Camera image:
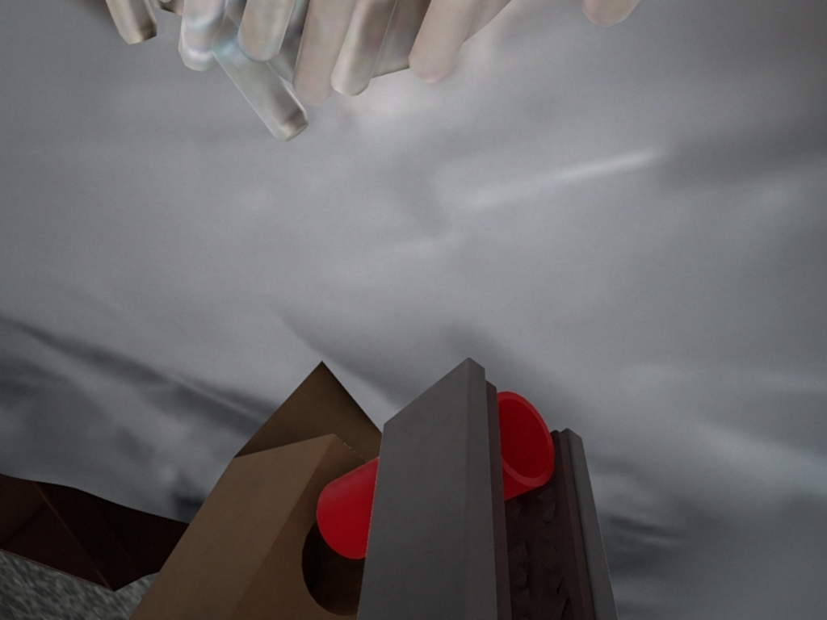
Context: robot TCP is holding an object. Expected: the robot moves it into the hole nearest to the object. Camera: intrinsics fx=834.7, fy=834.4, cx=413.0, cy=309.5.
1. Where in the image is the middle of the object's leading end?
(346, 519)
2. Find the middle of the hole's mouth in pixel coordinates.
(347, 559)
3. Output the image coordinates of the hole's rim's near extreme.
(301, 563)
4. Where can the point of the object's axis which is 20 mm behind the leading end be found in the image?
(417, 486)
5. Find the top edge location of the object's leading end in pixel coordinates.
(339, 480)
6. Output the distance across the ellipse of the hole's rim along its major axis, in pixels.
110 px
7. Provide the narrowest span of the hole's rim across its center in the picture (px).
89 px
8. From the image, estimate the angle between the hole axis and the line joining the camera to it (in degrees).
33 deg
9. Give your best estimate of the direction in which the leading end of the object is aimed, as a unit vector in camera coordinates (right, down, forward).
[-0.65, 0.44, 0.62]
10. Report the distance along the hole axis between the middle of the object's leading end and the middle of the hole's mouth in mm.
5 mm
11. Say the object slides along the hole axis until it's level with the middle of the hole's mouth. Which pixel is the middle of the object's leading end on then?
(333, 520)
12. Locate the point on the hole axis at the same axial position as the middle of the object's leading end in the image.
(361, 559)
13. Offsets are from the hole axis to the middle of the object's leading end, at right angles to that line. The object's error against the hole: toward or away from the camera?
Toward
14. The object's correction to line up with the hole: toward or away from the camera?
Away
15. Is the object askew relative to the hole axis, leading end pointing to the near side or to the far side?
near side
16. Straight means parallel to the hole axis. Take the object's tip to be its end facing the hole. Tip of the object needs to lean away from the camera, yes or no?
Yes
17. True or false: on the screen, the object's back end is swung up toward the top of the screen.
True
